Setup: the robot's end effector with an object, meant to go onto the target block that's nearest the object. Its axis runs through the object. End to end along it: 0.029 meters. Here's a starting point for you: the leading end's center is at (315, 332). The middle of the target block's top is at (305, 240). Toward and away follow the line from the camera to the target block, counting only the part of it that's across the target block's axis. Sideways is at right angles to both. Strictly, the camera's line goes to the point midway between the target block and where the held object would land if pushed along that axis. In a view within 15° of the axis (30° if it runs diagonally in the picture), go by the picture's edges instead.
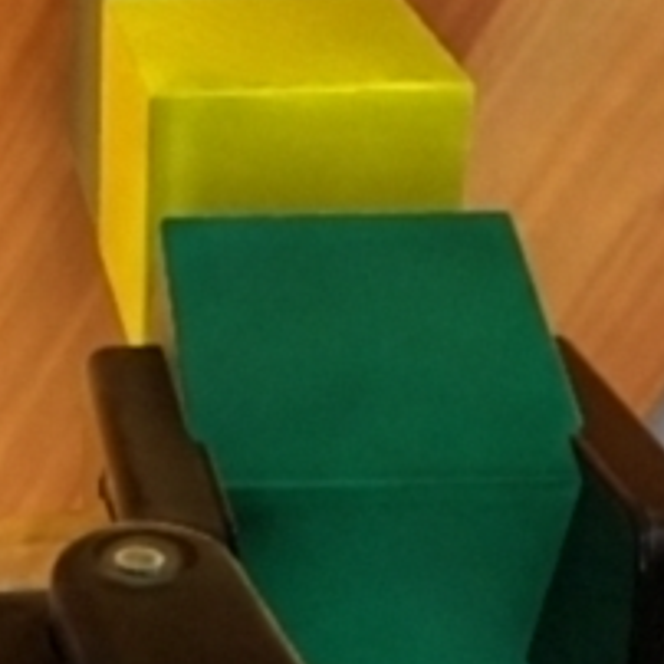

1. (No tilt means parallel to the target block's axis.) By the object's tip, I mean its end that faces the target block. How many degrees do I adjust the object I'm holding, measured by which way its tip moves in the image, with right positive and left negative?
-10°

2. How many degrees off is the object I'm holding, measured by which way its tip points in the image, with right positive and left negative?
10°

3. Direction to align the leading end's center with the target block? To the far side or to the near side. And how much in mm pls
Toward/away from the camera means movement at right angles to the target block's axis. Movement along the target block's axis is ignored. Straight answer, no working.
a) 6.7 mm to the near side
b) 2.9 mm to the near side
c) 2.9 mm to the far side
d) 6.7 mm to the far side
b

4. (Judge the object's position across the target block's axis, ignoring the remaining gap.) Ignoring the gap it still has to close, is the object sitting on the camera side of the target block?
No

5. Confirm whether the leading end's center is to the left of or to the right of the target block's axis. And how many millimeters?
left, 2.9 mm

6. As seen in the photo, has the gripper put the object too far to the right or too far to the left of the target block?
It has put it too far to the left.

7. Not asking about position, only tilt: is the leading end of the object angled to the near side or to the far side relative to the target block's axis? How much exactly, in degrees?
near side, 14°

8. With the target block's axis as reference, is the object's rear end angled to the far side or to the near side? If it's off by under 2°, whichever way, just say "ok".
far side
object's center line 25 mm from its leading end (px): (364, 563)
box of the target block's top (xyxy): [140, 82, 479, 388]
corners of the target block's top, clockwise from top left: (148, 97), (479, 82), (449, 372), (140, 388)
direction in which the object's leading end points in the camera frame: [-0.02, -0.67, 0.74]
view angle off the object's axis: 47°
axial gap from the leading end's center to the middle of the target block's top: 10.2 mm
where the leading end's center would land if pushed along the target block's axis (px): (288, 279)
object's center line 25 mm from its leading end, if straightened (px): (393, 491)
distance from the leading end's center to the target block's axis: 4.1 mm
